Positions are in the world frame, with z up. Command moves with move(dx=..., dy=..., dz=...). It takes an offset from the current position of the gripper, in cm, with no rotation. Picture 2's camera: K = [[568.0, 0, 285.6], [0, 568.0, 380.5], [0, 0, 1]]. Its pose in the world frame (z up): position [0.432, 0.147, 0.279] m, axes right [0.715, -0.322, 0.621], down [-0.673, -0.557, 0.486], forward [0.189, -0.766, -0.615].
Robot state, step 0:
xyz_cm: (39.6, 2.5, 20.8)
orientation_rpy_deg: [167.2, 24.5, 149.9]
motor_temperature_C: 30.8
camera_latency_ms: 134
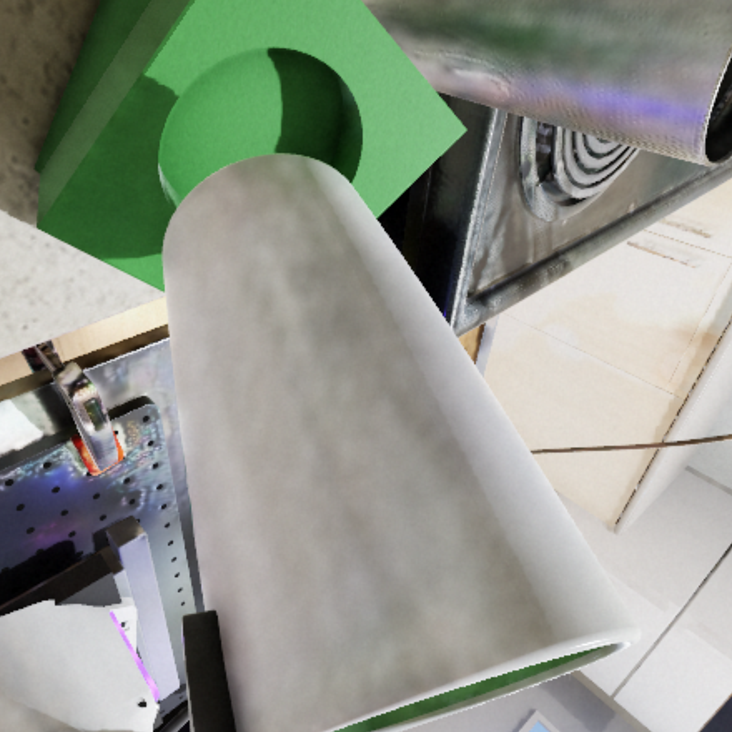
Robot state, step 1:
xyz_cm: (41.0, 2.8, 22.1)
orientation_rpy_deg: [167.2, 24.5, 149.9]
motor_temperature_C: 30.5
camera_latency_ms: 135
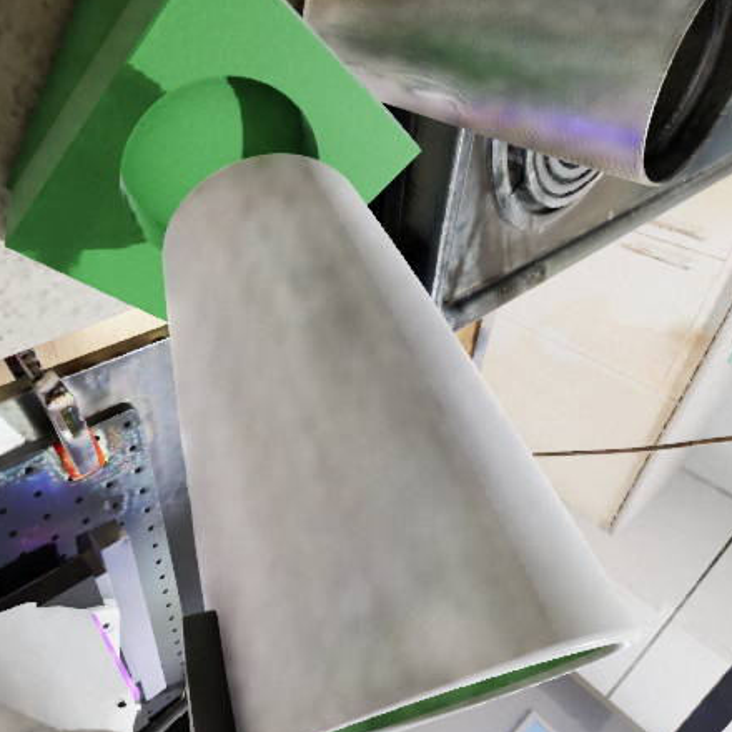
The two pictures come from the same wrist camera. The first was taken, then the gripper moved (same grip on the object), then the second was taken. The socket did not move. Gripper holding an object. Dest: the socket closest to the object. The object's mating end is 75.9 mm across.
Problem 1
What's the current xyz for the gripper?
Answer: (41.0, 2.8, 22.1)
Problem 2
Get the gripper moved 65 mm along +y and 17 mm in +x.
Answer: move(dx=1.7, dy=6.5, dz=0.0)
